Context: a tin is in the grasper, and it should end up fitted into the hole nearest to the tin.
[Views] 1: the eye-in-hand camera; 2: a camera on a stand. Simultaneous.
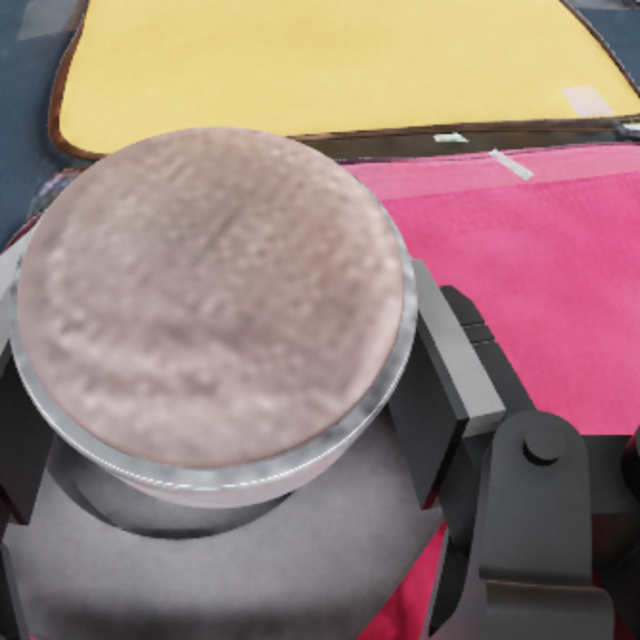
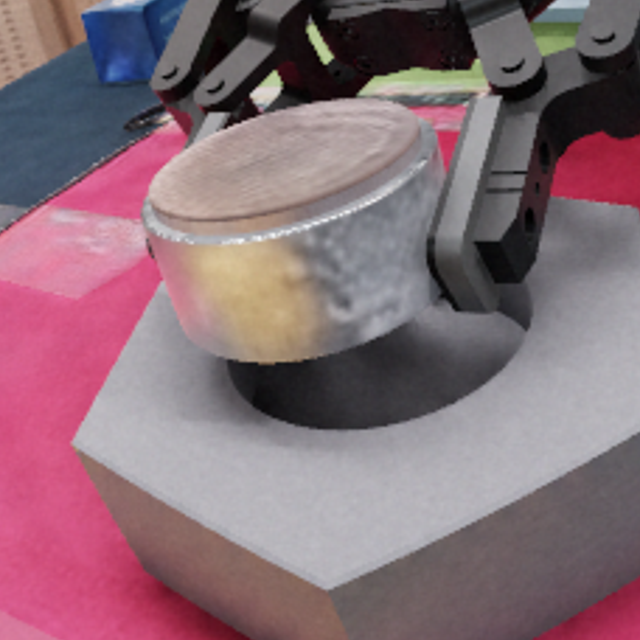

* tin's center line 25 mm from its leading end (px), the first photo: (208, 274)
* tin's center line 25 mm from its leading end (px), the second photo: (285, 164)
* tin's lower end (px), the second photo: (319, 277)
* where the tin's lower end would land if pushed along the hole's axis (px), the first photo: (223, 369)

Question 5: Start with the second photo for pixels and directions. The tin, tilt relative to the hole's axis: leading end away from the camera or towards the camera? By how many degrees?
towards, 4 degrees
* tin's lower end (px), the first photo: (217, 344)

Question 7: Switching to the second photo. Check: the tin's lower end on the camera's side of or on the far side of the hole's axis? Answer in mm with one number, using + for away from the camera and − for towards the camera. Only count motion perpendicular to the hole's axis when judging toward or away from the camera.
3.7

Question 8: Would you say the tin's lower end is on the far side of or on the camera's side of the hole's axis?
far side
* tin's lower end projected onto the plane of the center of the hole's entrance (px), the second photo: (333, 324)
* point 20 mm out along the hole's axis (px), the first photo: (157, 337)

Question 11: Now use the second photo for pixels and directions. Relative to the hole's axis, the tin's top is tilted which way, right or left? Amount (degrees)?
left, 1 degree

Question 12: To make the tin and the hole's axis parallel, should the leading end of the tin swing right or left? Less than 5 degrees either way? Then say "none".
none
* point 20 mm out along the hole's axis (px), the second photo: (354, 240)

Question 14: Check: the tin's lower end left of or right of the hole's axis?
left

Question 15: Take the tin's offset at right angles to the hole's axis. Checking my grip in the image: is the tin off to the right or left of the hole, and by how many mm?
Left, 8.6 mm
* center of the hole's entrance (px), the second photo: (376, 323)
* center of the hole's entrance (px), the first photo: (177, 380)

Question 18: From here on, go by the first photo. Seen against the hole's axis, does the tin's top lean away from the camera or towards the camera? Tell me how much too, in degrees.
towards, 3 degrees

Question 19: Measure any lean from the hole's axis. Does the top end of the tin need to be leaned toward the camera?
No
